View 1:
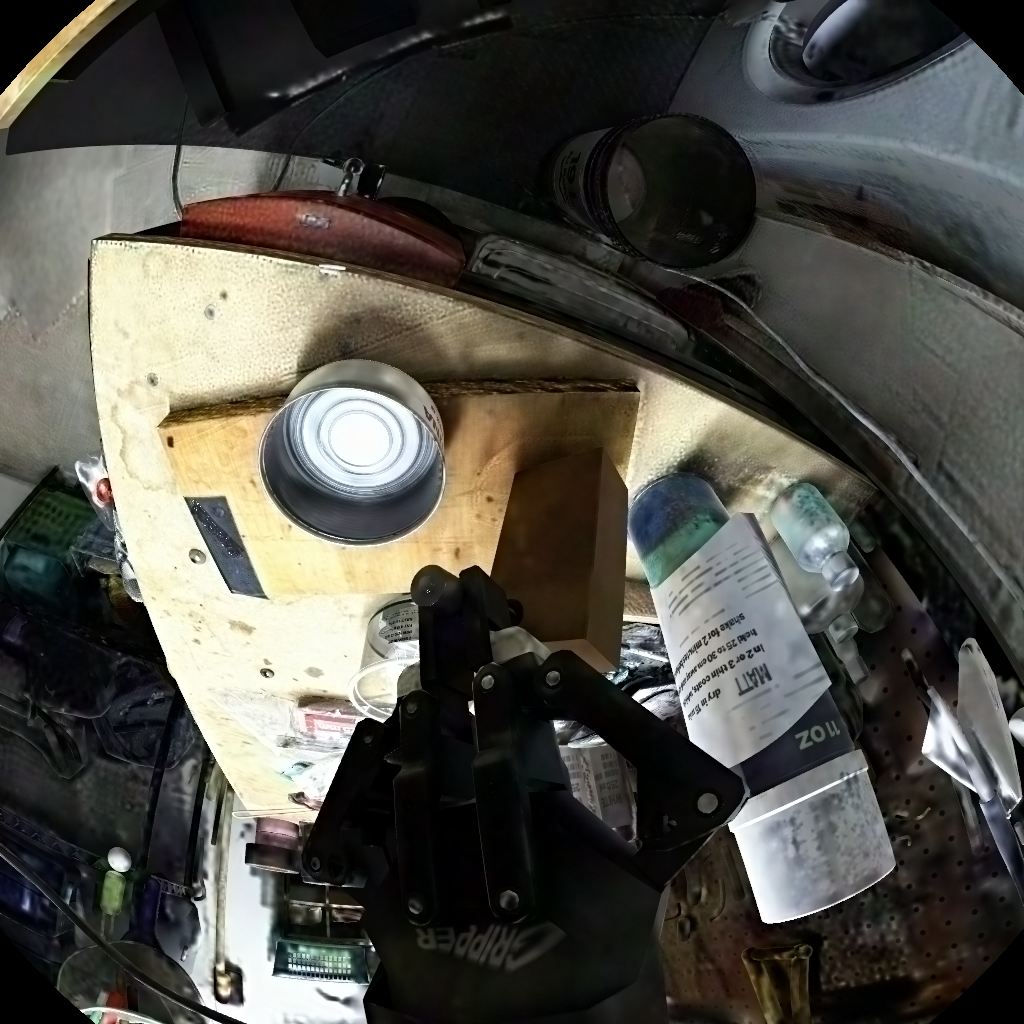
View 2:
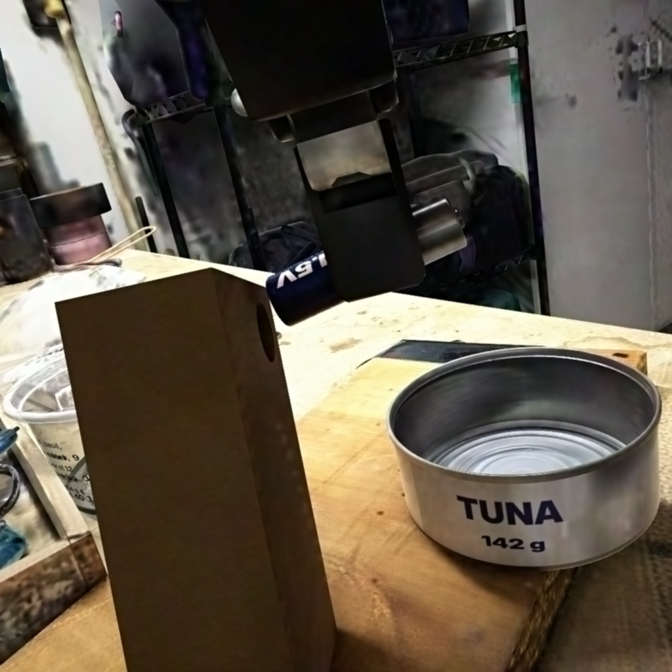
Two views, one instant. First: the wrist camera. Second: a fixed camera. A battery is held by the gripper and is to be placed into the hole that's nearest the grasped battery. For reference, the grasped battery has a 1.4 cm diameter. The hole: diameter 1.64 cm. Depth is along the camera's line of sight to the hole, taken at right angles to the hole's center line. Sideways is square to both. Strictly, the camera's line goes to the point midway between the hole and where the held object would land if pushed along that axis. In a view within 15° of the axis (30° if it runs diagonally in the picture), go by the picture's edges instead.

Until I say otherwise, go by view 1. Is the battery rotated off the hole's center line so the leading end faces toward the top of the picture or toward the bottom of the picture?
up
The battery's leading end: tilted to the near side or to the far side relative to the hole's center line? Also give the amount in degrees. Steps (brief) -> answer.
If it were straight, the battery would be seen about 44° from end-on
It's seen about 32° from end-on
Its back end leans 44 - 32 = 12° to the near side, so its leading end points to the far side
Answer: far side, 12°
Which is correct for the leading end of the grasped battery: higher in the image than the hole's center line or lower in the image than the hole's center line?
lower
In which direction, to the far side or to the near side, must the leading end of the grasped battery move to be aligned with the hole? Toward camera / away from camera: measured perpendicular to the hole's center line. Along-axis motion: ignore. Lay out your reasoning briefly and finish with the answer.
View 1: leading end at (502, 624), hole at (506, 616)
View 2: leading end at (278, 302), hole at (266, 331)
Let g be the gap along the axis, d the offset away from view 1's camera, and s the offset downward in view 1
s ≈ 3.4 mm
In view 1 it looks -1.0 mm out along the axis: 0.7 g + 0.72 d - 0.01 s = -1.0
In view 2 it looks 4.6 mm out along the axis: 0.98 g + 0.16 d + 0.13 s = 4.6
Solving: g = 5.3 mm, d = -6.5 mm
Answer: far side
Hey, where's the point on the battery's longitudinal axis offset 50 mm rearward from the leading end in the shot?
(425, 583)
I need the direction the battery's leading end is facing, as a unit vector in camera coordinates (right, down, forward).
[0.46, 0.44, 0.77]
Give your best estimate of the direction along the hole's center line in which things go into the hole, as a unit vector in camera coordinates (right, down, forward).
[0.53, 0.60, 0.61]
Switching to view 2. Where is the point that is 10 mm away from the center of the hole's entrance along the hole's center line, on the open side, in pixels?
(302, 324)
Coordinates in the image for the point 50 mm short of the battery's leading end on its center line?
(459, 217)
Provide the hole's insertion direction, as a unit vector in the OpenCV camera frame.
[-0.97, 0.20, 0.10]
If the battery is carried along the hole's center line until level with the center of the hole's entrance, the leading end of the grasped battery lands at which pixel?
(258, 307)
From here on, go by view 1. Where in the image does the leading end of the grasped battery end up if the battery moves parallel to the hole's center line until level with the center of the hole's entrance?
(509, 630)
